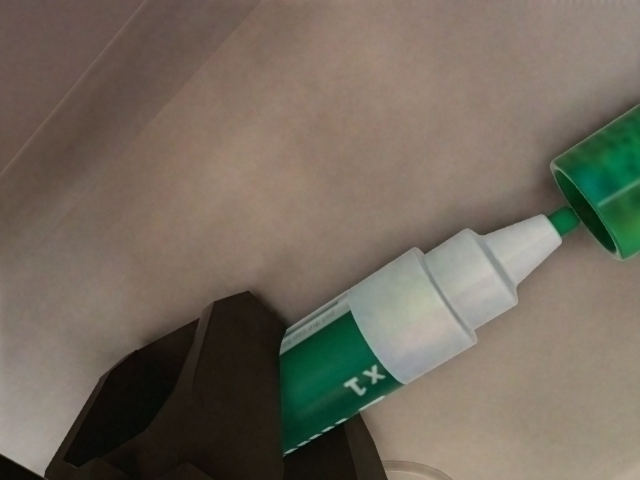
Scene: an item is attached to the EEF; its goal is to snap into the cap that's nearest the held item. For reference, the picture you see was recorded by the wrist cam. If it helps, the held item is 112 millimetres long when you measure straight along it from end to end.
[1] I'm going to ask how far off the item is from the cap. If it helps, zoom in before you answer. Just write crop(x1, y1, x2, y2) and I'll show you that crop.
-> crop(340, 60, 640, 360)
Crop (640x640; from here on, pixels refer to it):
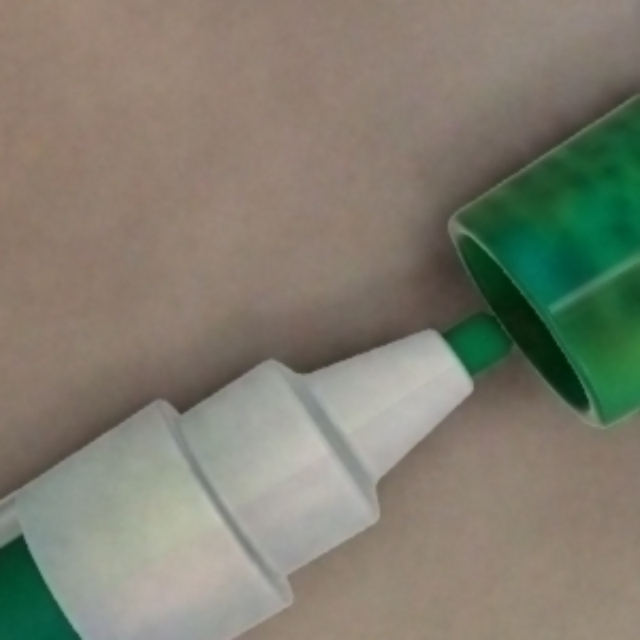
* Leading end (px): [500, 329]
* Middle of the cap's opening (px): [520, 322]
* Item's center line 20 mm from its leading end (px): [249, 483]
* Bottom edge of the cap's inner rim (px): [584, 412]
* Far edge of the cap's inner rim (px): [507, 330]
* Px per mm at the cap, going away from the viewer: 2.3
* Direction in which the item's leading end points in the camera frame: [0.80, -0.55, -0.23]
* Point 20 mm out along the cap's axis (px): [260, 479]
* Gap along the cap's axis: 1 mm
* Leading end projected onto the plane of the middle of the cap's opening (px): [513, 321]

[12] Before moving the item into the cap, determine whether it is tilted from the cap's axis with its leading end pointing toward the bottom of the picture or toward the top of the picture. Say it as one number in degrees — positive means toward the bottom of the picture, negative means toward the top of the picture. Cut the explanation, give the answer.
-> -1

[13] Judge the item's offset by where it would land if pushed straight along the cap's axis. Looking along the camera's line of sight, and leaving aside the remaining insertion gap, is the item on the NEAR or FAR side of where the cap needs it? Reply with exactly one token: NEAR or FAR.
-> FAR

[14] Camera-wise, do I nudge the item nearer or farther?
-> nearer
